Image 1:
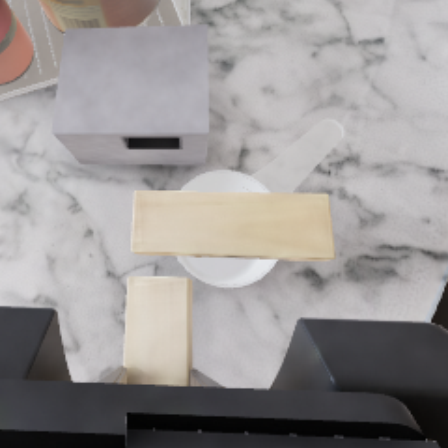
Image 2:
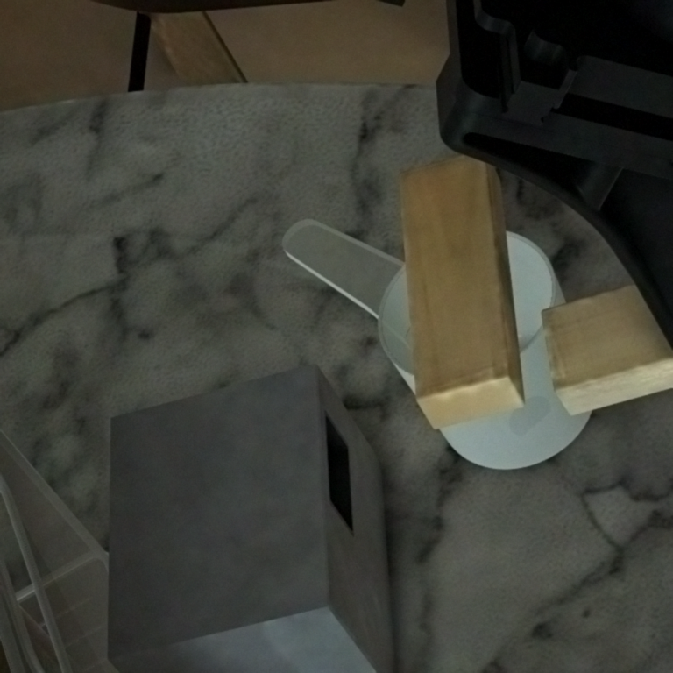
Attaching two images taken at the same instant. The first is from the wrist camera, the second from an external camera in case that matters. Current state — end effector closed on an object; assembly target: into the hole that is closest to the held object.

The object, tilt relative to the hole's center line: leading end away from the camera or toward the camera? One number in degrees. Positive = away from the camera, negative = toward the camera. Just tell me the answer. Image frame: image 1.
1

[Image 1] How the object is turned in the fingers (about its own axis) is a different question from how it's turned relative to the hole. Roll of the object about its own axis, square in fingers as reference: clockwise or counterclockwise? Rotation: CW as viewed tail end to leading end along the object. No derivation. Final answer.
counterclockwise

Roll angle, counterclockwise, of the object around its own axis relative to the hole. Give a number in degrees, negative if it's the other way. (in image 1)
6

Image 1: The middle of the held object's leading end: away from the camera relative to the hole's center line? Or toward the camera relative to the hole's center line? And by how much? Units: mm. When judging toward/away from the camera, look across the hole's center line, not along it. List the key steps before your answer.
Image 1: leading end at (160, 277), hole at (152, 143)
Image 2: leading end at (554, 363), hole at (339, 473)
Let g be the gap along the axis, d the offset away from image 1's camera, and s the offset to the right in image 1
s ≈ 5.7 mm
In image 1 it looks 54.5 mm out along the axis: 0.94 g + 0.35 d - 0.01 s = 54.5
In image 2 it looks -13.4 mm across the axis (down is positive): 0.66 d - 0.75 s = -13.4
Solving: g = 63.2 mm, d = -13.8 mm
So: 13.8 mm toward
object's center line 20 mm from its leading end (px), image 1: (159, 331)
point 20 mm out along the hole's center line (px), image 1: (150, 182)
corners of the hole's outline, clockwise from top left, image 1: (122, 137), (179, 137), (180, 148), (128, 148)
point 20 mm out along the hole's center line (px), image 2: (411, 454)
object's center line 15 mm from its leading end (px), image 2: (612, 347)
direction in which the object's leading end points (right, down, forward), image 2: [-0.92, 0.27, 0.26]
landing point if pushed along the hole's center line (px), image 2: (319, 424)
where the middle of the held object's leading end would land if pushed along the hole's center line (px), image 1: (164, 133)

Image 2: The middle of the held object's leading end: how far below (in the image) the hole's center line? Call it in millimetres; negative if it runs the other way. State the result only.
-13.5

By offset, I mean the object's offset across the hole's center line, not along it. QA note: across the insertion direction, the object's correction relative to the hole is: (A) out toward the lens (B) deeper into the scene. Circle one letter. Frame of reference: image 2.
B
